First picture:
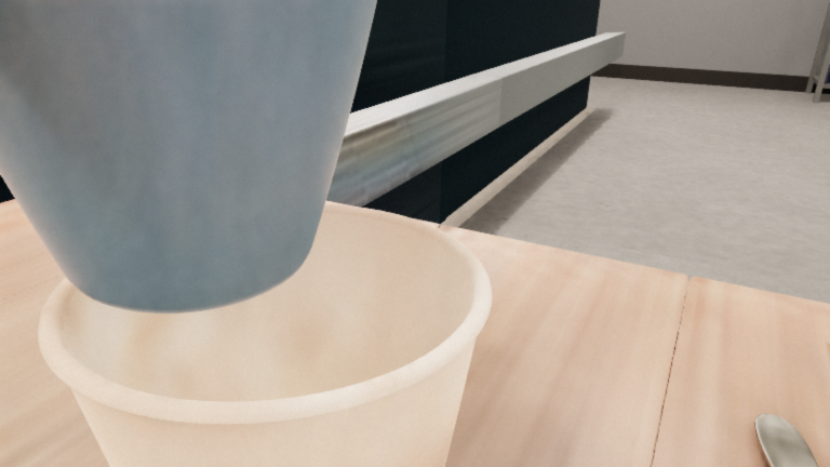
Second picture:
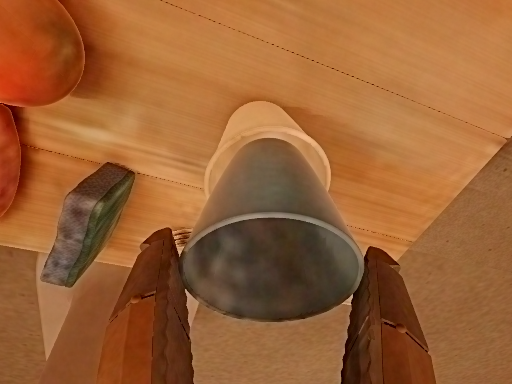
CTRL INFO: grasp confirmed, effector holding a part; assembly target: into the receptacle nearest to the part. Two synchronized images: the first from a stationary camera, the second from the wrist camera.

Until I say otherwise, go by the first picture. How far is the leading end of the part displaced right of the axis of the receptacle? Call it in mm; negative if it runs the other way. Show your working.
Leading end at x=195, y=250, receptacle at x=280, y=273
Gap along the axis ≈ 4.4 mm
Pushed straight in, it lands at x=198, y=268
Its miss has a component of 80.5 px left
Scale that way ≈ 4.86 px/mm
Offset = 80.5 / 4.86 = 16.6 mm
So: -16.6

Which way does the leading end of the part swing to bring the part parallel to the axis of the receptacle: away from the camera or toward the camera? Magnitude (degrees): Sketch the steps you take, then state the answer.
If it were straight, the part would be seen about 67° from end-on
It's seen about 60° from end-on
Its back end leans 67 - 60 = 7° toward the camera, so its leading end points away from the camera
So: toward, 7°

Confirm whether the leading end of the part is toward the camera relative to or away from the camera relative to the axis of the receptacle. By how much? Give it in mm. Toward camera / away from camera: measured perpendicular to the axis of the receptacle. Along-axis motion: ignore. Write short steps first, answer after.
The first picture: leading end at x=195, y=250, receptacle at x=280, y=273
The second picture: leading end at x=268, y=168, receptacle at x=268, y=187
Let g be the gap along the axis, d the offset away from the first picture's camera, and s the offset to the right in the first picture
s ≈ -16.6 mm
In the first picture it looks 6.6 mm out along the axis: 0.9 g + 0.44 d + 0.03 s = 6.6
In the second picture it looks 2.3 mm across the axis (right is positive): 0.96 d + 0.27 s = 2.3
Solving: g = 4.4 mm, d = 7.1 mm
So: away, 7.1 mm

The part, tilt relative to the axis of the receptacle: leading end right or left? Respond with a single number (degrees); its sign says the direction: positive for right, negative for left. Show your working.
Leading end at x=195, y=250
30 mm back along its center line: x=179, y=113
If it were straight, that would be at x=175, y=108
The difference has a component of 5.1 px right
At about 5.6 px/mm, that's 5.1 / 5.6 = 0.9 mm
Its back end leans asin(0.9 / 30) = 2° that way, so its leading end points left
So: -2
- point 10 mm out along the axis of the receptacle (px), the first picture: x=276, y=229
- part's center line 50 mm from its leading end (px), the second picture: x=269, y=225
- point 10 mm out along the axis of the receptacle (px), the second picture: x=269, y=196
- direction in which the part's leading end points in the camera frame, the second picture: [0.02, -0.65, 0.76]
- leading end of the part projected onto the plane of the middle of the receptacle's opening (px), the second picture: x=267, y=165

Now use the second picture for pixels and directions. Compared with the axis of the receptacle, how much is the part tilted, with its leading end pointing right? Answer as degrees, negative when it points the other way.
6

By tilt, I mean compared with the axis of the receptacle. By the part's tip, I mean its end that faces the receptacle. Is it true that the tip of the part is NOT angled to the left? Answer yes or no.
yes

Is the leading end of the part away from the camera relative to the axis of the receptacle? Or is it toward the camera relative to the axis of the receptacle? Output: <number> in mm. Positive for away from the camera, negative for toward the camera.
-17.9

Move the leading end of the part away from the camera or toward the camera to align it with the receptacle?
away
